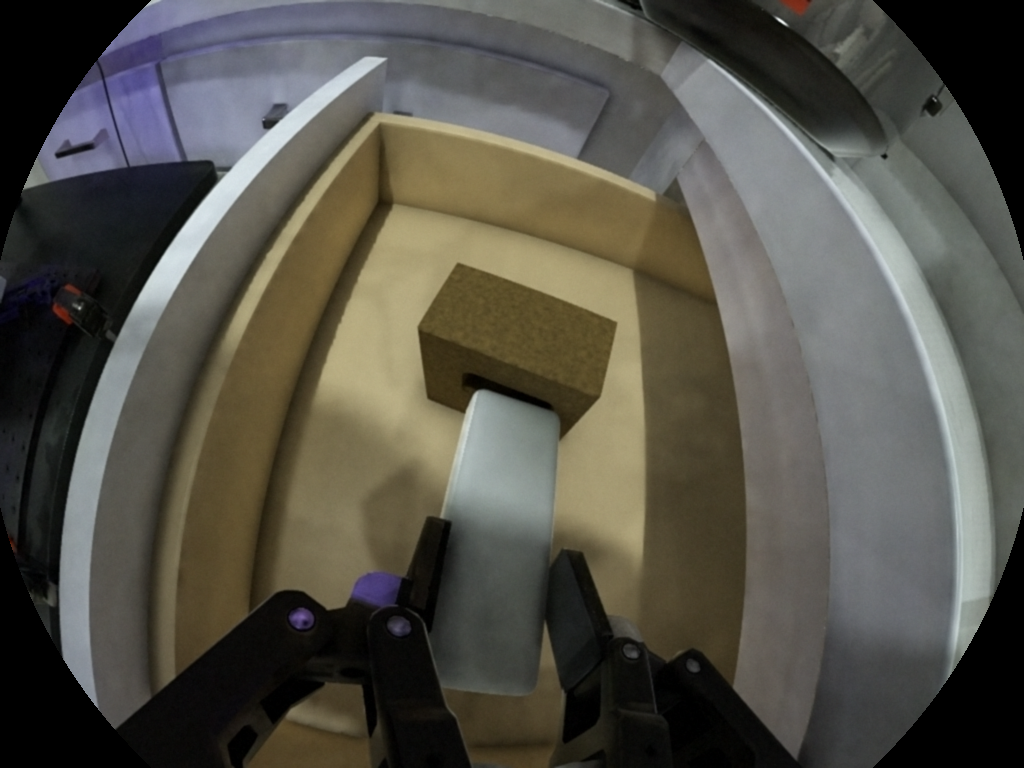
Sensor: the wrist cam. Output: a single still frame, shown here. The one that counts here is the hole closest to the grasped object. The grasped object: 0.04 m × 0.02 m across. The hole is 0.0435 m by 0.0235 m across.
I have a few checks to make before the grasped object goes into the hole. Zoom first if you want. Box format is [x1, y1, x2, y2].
[130, 258, 640, 768]
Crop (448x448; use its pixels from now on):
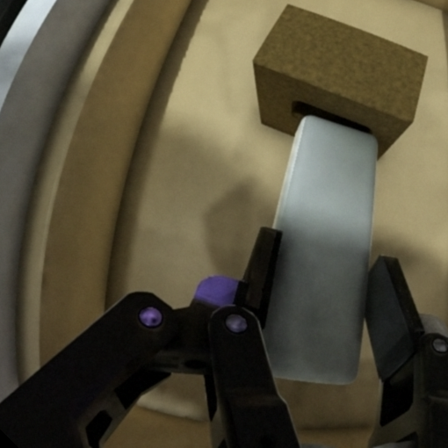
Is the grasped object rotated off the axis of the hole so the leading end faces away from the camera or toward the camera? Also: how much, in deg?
Away, 15.3°
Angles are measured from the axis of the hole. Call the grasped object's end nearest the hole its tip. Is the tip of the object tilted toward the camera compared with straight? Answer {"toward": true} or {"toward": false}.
{"toward": false}
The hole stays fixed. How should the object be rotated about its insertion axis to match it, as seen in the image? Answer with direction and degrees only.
counterclockwise 7.4 degrees
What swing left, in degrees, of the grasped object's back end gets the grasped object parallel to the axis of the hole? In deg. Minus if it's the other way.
9.1
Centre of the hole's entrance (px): (330, 123)
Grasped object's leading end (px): (337, 132)
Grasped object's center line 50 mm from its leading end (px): (323, 224)
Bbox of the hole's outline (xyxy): [290, 97, 375, 145]
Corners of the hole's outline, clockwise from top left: (292, 97), (375, 129), (364, 145), (290, 117)
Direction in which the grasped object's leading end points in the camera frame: [0.12, -0.73, 0.67]
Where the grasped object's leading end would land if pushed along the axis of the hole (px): (339, 126)
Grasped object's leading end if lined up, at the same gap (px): (327, 129)
